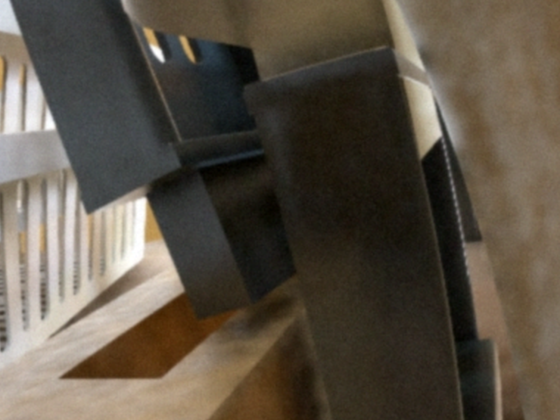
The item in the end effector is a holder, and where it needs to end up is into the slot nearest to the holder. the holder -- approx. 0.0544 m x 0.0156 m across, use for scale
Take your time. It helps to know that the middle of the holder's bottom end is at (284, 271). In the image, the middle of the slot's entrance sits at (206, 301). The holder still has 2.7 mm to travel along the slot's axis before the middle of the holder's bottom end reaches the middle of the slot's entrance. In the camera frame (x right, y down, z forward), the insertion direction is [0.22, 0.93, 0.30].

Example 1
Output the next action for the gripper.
Swing the holder's tail end 8.7° right and 6.6° to the near side, pivoting on its bottom. Roll it 4.1° counterclockwise, as seen from its tail end. Move the holder 13.2 mm left and 2.9 mm to the far side. Then guide it straight in.
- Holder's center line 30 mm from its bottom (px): (213, 93)
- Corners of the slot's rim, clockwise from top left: (56, 378), (230, 260), (306, 250), (160, 378)
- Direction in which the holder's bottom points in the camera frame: [0.37, 0.91, 0.18]
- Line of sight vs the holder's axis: 82.5°
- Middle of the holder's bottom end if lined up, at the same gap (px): (202, 285)
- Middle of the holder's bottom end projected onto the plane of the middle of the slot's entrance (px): (287, 287)
